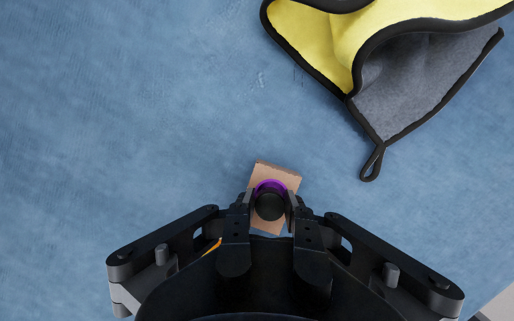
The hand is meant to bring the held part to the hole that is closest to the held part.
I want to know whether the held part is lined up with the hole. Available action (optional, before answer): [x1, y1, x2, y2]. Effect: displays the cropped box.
[220, 170, 320, 270]
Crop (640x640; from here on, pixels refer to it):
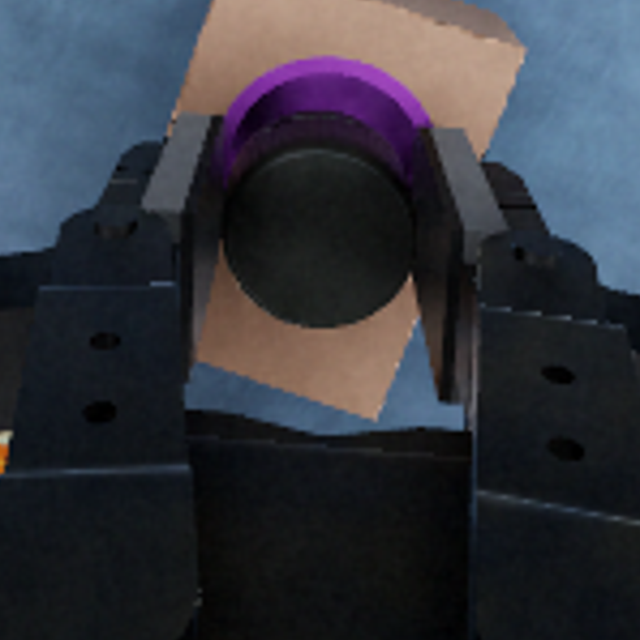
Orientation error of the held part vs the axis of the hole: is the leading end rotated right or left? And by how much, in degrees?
1 deg left
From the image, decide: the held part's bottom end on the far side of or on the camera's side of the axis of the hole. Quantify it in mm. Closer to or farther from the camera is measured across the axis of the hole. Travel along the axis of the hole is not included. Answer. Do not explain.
4.3 mm to the far side
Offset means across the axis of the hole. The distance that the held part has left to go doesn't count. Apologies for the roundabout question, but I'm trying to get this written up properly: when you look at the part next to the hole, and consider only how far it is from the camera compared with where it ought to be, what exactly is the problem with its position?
It's too far from the camera
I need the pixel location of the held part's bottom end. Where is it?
(317, 196)
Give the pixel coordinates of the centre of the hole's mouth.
(326, 165)
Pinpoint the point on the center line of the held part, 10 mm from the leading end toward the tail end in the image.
(319, 220)
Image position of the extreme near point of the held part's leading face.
(311, 109)
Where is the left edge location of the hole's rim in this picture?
(229, 170)
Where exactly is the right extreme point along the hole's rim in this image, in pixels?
(424, 161)
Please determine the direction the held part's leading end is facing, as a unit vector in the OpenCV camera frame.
[0.05, -0.11, 0.99]
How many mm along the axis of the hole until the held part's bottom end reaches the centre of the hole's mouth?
1.9 mm
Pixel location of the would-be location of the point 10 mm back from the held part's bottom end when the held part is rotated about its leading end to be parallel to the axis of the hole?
(318, 224)
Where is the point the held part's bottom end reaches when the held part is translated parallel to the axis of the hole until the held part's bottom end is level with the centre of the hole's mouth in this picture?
(317, 191)
